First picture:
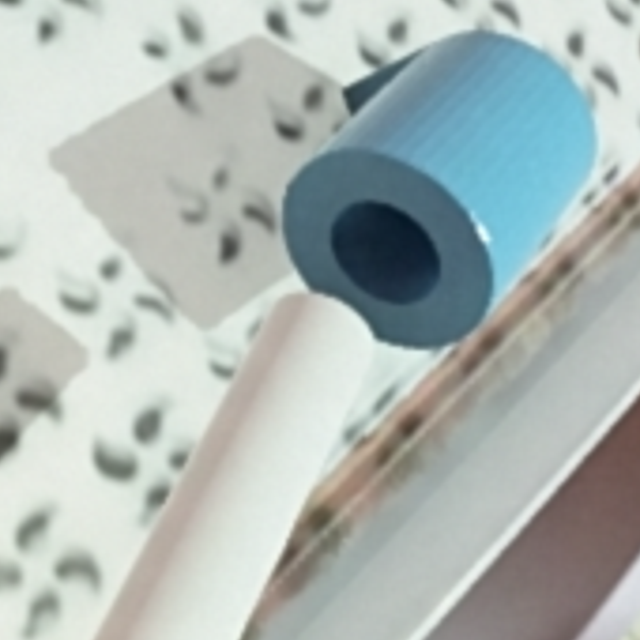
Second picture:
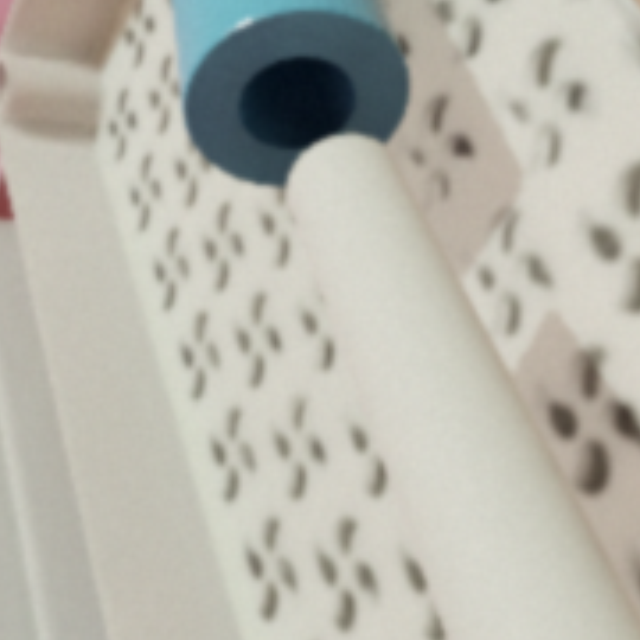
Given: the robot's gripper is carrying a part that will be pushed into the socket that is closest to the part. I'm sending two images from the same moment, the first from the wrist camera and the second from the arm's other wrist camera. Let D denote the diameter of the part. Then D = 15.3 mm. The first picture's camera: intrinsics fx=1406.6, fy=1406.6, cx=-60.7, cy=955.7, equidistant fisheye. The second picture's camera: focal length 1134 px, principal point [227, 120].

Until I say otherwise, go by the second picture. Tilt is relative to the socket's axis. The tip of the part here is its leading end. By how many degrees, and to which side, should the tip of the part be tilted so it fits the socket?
6° to the right
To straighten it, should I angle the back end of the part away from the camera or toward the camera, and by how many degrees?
Away from the camera, 9 degrees
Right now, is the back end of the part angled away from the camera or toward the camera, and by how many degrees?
Toward the camera, 9 degrees
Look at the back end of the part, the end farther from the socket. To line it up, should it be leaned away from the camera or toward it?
Away
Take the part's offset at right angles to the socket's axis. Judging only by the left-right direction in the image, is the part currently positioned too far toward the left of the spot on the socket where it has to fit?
No
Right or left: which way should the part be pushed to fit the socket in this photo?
It should be pushed to the left.
